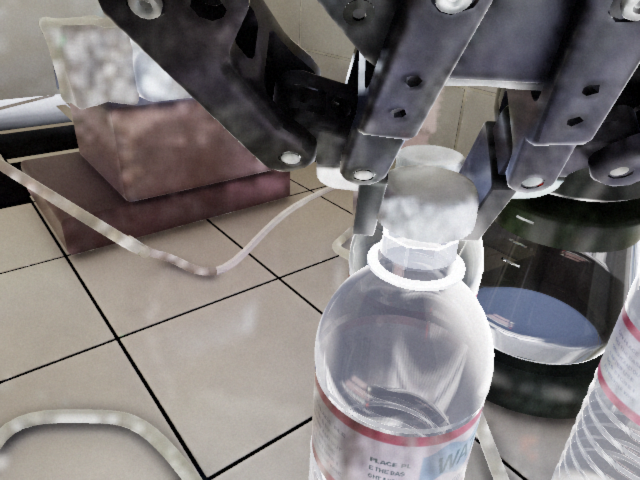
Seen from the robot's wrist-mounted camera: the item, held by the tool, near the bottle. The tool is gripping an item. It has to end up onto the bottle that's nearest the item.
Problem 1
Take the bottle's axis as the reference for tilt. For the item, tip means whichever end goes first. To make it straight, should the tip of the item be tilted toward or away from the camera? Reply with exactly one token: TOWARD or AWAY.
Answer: TOWARD
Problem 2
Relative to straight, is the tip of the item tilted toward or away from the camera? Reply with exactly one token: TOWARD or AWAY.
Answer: AWAY
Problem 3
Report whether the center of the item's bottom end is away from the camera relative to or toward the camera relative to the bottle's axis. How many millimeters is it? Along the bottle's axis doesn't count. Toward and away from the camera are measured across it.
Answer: Toward, 3.7 mm
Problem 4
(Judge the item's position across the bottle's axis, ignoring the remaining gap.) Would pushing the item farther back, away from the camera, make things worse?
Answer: No
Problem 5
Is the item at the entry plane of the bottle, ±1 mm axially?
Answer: No
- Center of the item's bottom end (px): (423, 217)
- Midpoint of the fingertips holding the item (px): (414, 210)
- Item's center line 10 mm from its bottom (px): (429, 187)
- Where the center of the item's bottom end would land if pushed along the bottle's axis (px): (420, 237)
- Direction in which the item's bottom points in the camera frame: [-0.04, 0.84, 0.54]
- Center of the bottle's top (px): (420, 231)
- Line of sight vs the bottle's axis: 63°
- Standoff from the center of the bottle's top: 6.9 mm
